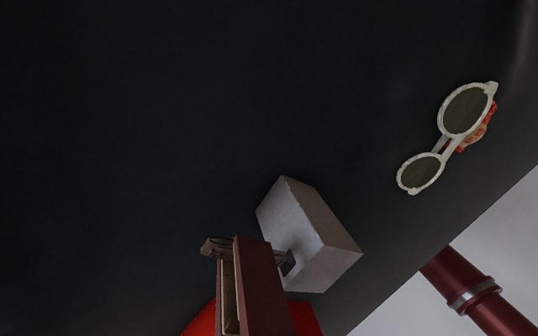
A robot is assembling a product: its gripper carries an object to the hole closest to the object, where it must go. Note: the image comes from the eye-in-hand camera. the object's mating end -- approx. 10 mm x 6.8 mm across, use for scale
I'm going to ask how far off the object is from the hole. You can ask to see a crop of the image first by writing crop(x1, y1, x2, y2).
crop(240, 200, 340, 300)
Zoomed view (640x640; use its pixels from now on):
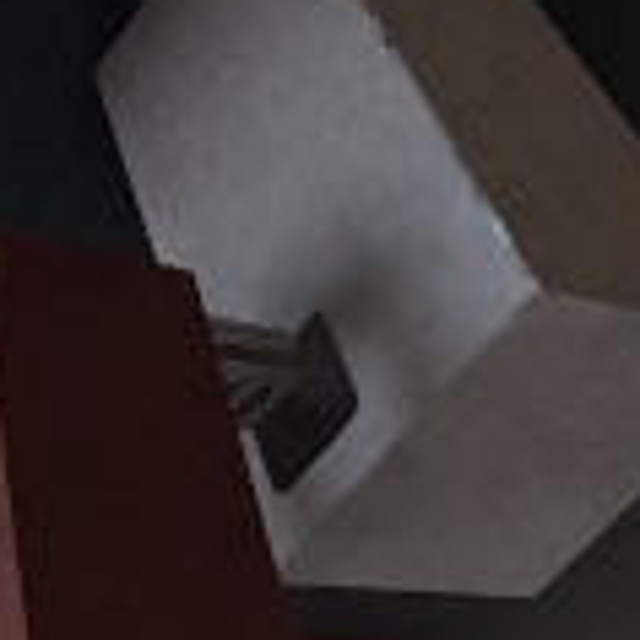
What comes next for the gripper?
Roll the object 6° anticlockwise, as seen from its back end. Then push it straight in.
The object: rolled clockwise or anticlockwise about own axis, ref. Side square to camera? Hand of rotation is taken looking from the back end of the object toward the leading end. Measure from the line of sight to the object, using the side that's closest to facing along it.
Anticlockwise
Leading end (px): (272, 381)
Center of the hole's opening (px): (298, 402)
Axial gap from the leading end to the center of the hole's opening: 2.5 mm
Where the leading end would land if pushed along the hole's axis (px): (290, 384)
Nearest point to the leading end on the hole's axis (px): (280, 400)
